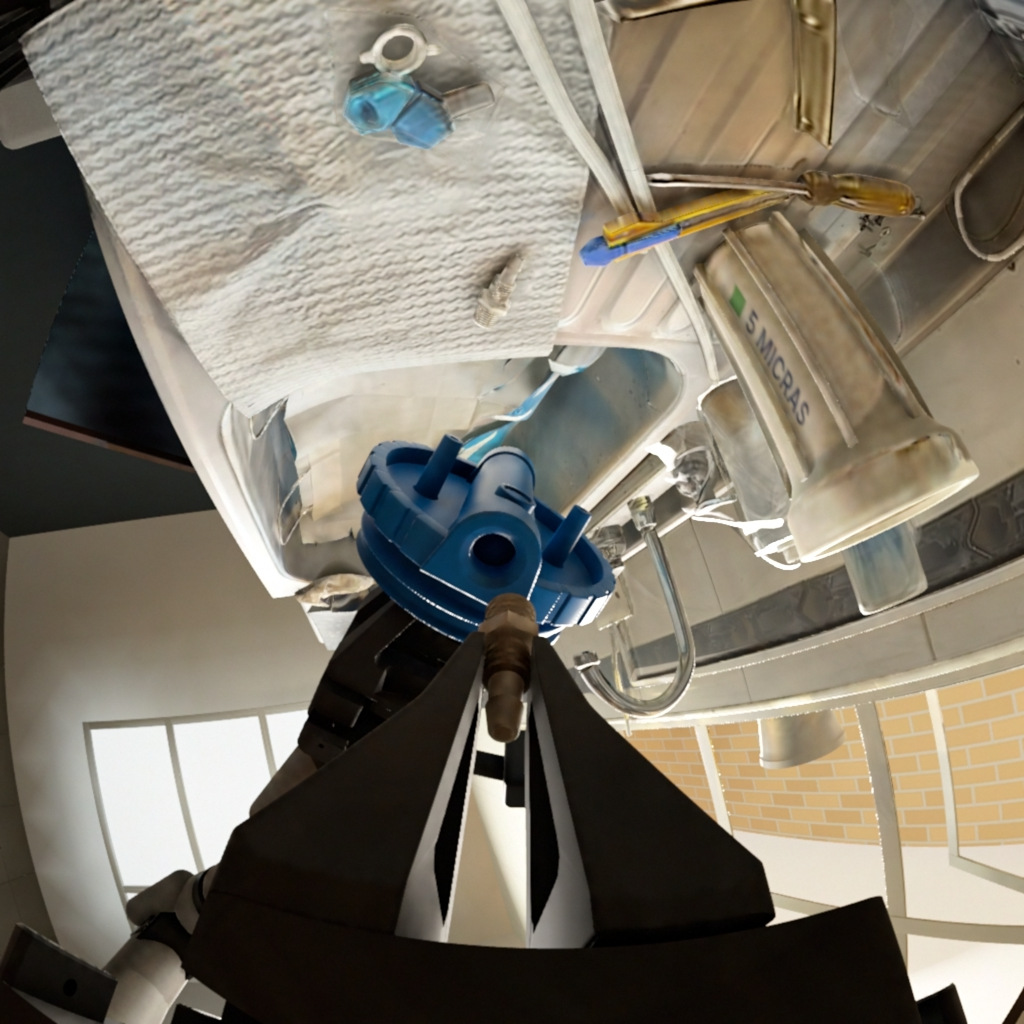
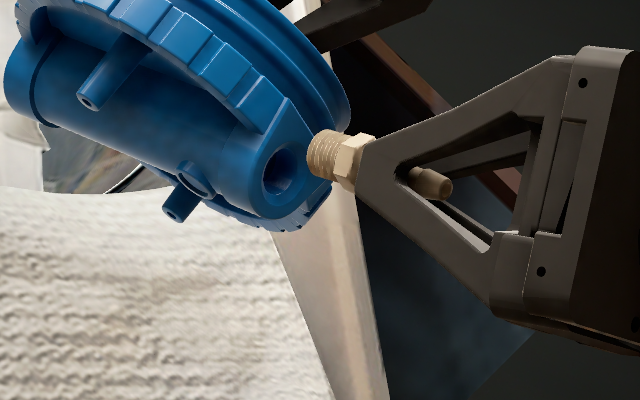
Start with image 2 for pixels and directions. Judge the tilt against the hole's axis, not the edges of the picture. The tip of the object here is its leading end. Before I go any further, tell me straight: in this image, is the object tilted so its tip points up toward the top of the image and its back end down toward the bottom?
No
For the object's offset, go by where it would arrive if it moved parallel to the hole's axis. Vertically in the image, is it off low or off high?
High
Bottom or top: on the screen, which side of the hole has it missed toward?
top
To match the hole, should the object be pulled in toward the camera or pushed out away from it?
Pushed out
